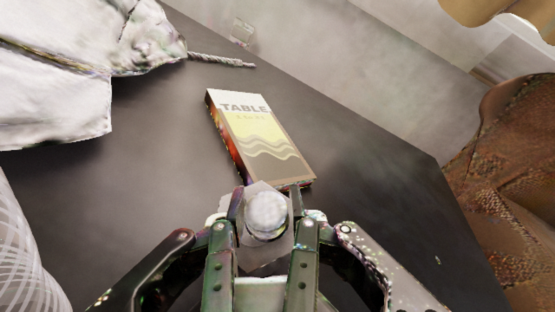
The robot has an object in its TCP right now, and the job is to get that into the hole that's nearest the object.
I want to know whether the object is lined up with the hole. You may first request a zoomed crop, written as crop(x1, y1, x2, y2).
crop(200, 130, 350, 280)
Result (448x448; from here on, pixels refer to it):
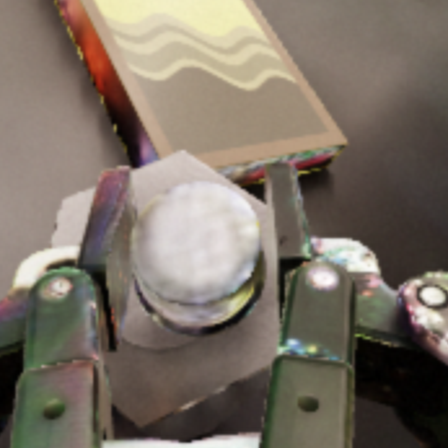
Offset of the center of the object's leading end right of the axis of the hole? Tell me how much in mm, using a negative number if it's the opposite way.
9
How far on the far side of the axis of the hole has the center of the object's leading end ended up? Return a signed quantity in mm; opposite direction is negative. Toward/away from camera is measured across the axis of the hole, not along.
-4
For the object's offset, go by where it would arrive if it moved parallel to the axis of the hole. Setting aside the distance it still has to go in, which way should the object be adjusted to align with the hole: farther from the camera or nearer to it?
Farther
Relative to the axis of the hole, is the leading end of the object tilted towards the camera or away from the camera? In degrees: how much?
6° towards
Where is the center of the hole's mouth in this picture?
x=163, y=275
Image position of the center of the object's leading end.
x=200, y=270
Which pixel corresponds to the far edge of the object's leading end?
x=181, y=213
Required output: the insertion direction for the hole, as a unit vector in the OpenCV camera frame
[0.02, 0.51, 0.86]
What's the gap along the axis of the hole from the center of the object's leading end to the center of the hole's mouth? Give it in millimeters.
9 mm
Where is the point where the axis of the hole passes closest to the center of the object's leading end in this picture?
x=159, y=265
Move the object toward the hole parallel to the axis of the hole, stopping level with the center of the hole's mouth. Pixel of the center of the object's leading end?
x=202, y=280
